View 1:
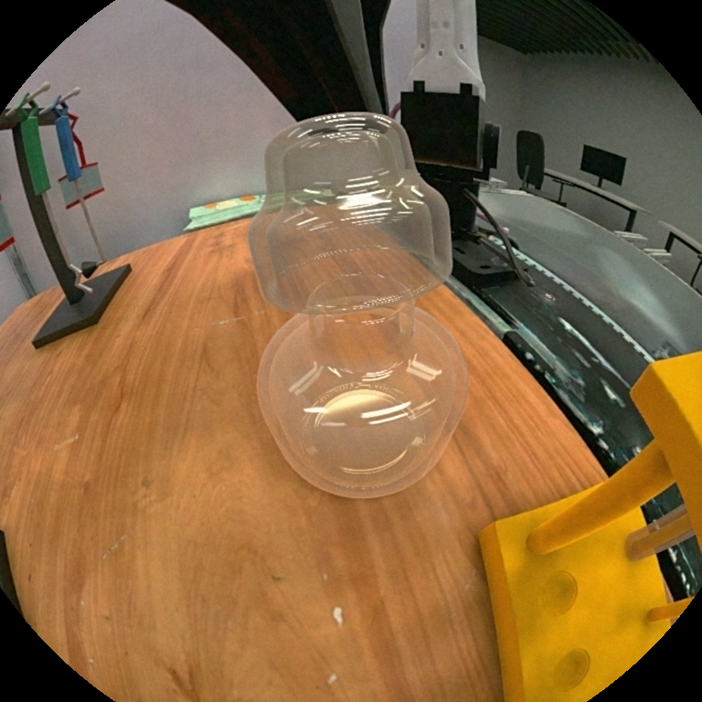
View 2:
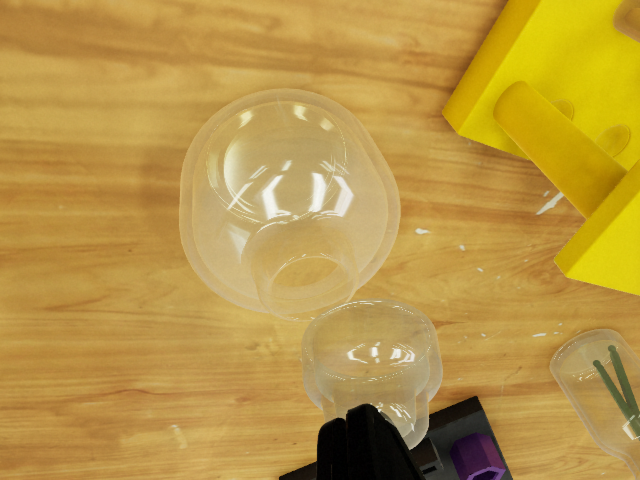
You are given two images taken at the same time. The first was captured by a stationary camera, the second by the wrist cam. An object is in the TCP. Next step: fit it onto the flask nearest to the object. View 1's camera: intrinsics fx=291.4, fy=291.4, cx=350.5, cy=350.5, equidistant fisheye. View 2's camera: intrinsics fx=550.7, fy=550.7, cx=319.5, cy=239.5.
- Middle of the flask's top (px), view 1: (360, 294)
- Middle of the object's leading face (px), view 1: (355, 272)
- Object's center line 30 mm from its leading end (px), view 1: (331, 125)
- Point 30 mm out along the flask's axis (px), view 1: (358, 187)
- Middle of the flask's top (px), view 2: (310, 289)
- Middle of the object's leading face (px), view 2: (368, 342)
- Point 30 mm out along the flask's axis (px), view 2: (331, 371)
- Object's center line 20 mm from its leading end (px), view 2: (374, 403)
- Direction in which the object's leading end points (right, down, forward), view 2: [-0.01, -0.66, 0.75]
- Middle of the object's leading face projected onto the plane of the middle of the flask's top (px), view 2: (355, 303)
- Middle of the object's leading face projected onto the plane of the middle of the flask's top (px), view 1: (357, 331)
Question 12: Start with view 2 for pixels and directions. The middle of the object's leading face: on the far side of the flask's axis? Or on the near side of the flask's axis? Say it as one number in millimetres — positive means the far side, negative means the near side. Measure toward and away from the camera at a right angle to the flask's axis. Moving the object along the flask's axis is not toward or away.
11.8
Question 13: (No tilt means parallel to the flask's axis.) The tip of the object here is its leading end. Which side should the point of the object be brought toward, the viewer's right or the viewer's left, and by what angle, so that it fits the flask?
The viewer's left, 11°
